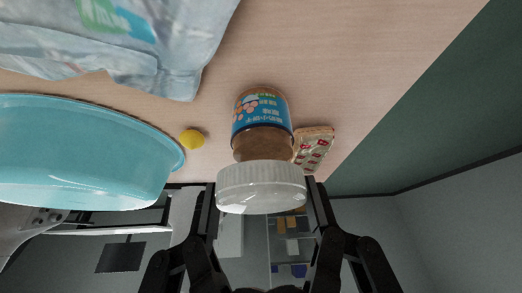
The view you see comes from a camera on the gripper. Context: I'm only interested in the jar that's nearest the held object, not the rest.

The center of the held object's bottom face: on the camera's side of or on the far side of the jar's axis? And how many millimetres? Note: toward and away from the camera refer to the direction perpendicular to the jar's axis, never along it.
Can't tell exactly from this view: somewhere between 26.0 mm to the camera's side and 16.0 mm to the camera's side. I'd look again from closer, or from another side.
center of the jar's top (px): (263, 155)
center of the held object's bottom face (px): (260, 177)
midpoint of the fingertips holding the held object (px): (260, 183)
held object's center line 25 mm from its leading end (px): (262, 209)
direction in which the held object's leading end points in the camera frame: [-0.06, -0.87, 0.49]
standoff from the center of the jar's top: 30.5 mm
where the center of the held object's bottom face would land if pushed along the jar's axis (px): (258, 145)
